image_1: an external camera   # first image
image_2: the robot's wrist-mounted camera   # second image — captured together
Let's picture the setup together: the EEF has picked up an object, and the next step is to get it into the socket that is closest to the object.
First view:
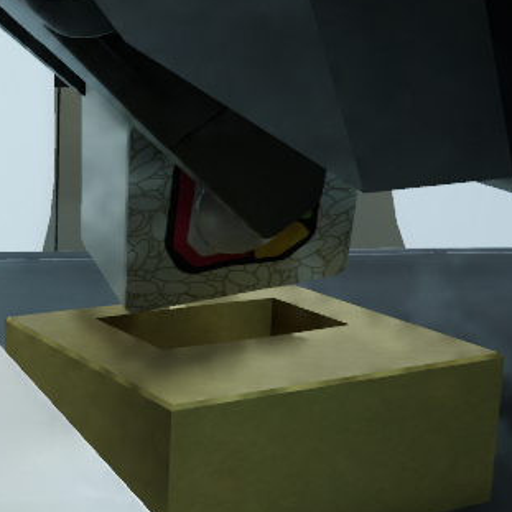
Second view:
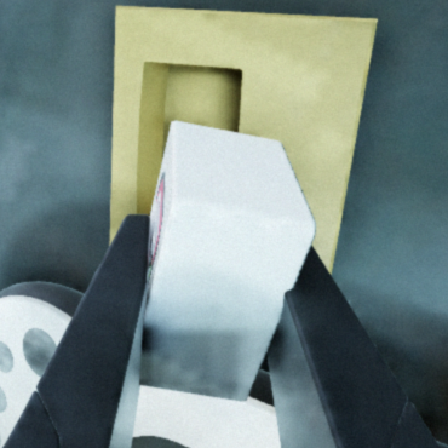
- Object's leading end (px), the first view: [211, 260]
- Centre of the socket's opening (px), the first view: [222, 321]
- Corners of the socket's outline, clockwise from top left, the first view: [93, 317], [271, 297], [352, 325], [163, 350]
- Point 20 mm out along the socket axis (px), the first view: [228, 201]
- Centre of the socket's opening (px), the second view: [185, 153]
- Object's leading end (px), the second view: [202, 212]
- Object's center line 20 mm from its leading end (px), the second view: [208, 272]
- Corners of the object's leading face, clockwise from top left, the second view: [172, 116], [280, 138], [228, 291], [136, 275]
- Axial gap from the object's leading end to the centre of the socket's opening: 12.4 mm
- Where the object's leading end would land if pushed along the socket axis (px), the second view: [216, 195]
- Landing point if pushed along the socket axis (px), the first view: [207, 337]
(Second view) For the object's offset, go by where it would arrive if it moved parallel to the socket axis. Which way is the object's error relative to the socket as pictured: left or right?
Right
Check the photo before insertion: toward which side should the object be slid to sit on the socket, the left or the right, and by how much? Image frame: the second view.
The left, 7.2 mm
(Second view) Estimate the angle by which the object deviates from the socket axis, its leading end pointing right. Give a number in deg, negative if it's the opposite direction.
-17
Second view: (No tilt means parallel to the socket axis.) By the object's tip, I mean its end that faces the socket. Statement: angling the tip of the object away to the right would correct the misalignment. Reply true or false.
true
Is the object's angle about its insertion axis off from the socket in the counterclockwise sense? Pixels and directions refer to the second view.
No.
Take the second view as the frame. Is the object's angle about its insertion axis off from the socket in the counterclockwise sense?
No.
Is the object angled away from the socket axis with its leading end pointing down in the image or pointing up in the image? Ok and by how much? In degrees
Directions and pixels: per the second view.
12° up
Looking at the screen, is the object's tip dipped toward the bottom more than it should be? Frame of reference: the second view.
No
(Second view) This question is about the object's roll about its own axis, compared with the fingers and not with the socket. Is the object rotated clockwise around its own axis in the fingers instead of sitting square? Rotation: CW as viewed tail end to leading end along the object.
Yes
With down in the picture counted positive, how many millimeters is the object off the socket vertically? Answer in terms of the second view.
8.5 mm
